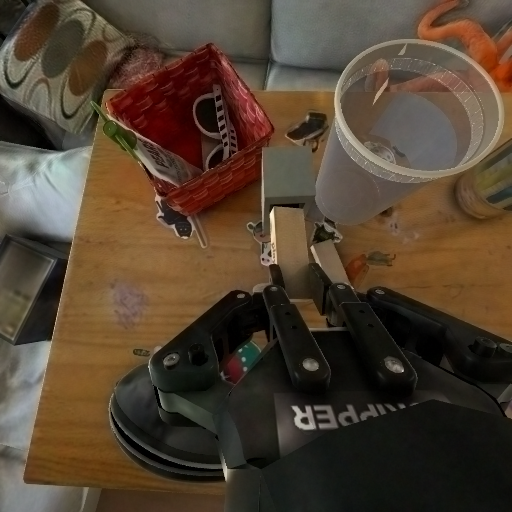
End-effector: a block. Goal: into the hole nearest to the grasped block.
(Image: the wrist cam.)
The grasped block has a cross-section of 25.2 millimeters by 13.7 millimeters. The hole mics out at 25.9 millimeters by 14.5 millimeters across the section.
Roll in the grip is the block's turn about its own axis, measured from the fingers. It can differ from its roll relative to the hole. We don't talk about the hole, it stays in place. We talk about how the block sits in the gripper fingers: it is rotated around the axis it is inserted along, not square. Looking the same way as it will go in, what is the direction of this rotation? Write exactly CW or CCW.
CW
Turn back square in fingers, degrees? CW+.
-10.1°
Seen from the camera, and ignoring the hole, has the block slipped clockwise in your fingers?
Yes
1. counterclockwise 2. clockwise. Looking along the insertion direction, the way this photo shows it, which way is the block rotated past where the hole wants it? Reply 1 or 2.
2
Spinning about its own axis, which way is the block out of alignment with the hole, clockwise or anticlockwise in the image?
It's out clockwise.
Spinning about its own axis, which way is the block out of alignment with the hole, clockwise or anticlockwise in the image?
It's out clockwise.
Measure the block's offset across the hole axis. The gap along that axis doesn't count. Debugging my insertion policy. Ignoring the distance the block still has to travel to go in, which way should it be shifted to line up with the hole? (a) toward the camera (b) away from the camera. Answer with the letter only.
b
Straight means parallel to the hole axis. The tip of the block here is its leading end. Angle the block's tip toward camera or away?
toward
